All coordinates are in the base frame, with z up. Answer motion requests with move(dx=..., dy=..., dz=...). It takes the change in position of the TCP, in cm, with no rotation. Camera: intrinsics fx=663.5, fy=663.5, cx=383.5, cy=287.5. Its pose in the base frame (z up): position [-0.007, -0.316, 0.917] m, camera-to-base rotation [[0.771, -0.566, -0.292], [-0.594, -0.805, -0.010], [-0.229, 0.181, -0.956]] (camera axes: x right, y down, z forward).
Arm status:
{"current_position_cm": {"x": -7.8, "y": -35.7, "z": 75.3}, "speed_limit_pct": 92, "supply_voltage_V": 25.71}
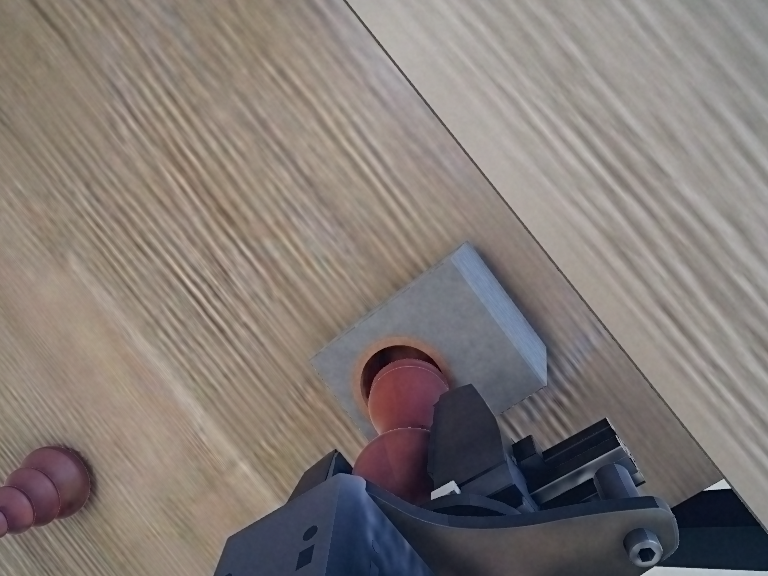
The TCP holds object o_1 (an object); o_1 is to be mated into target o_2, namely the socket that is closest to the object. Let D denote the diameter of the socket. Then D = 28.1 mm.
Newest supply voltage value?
25.71 V
